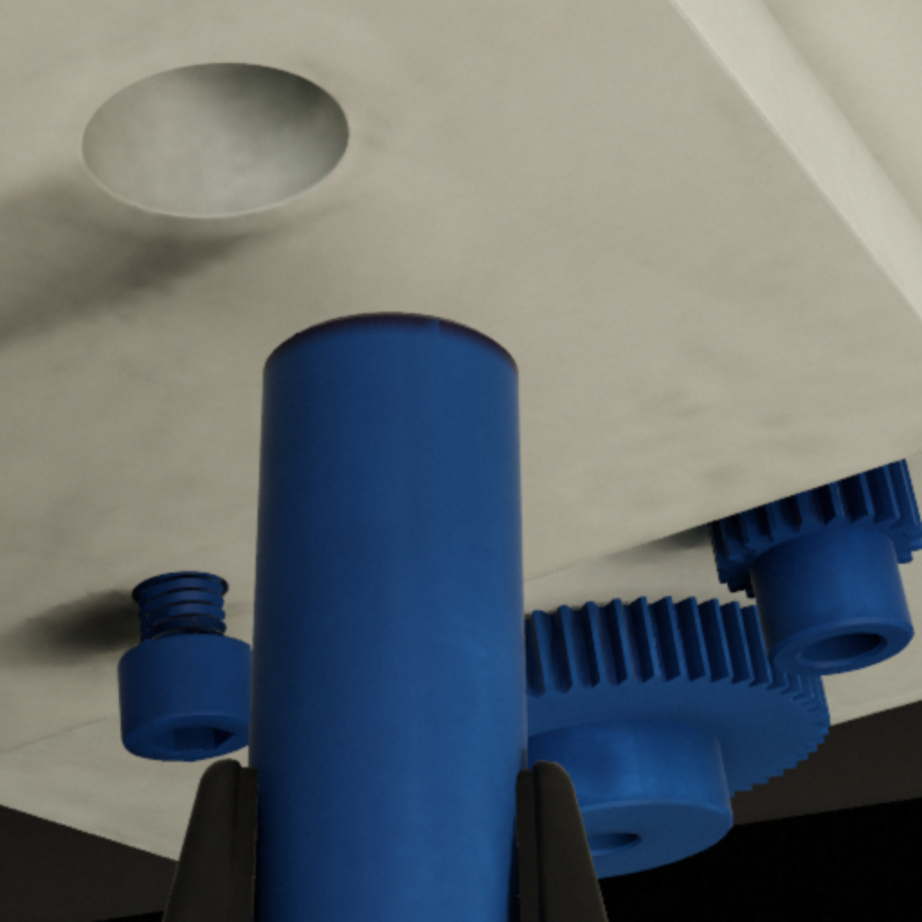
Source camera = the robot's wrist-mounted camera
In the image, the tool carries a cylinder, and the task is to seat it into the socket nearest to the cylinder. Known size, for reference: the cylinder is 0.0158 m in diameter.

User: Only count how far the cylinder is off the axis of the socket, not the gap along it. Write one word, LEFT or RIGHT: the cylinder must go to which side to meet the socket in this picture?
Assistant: LEFT
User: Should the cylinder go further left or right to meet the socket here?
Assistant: left
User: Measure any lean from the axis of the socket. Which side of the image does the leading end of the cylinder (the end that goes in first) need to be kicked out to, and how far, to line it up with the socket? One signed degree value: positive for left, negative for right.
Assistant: 7°
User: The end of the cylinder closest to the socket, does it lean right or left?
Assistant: It leans right.
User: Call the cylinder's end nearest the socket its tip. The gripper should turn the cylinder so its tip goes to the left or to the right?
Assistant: So the tip goes to the left.
